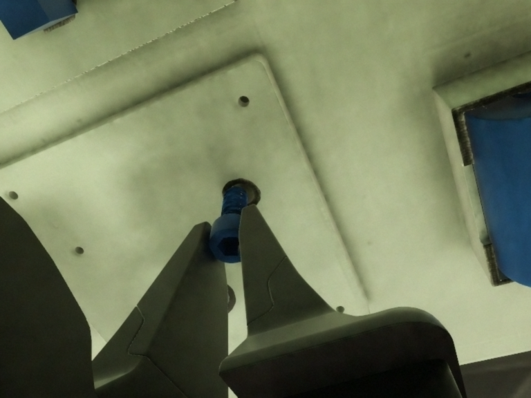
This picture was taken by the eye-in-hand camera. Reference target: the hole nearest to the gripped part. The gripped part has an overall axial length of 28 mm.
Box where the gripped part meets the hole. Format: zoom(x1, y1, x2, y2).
zoom(180, 150, 290, 260)
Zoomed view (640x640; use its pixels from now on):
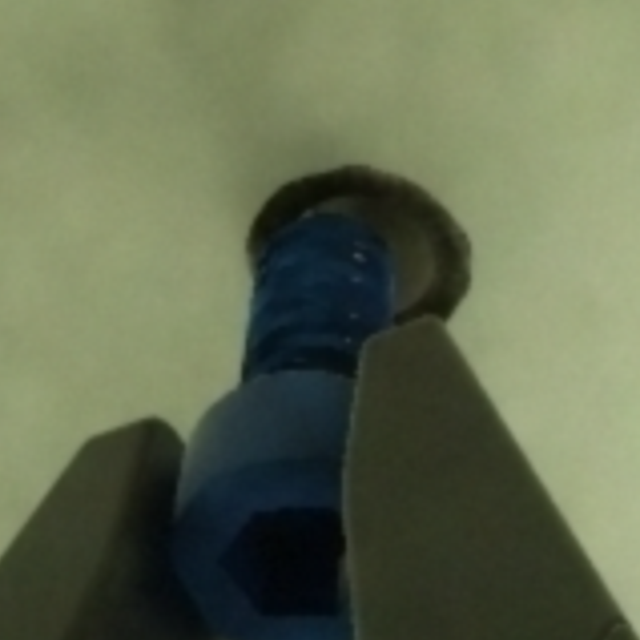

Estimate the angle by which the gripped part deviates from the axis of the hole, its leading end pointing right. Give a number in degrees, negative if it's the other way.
-4.4

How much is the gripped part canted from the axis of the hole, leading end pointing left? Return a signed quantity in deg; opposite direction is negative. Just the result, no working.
+4.4

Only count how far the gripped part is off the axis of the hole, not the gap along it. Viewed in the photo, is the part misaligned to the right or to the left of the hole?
Left

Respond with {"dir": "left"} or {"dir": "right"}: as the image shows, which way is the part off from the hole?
{"dir": "left"}

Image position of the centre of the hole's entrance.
(359, 262)

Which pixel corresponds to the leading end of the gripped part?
(325, 269)

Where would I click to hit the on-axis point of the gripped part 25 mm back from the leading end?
(300, 529)

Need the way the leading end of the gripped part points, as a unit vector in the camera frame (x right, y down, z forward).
[-0.01, -0.51, 0.86]

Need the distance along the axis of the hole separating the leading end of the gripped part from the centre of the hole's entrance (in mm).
1 mm

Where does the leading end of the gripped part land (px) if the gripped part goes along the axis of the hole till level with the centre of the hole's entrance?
(329, 257)
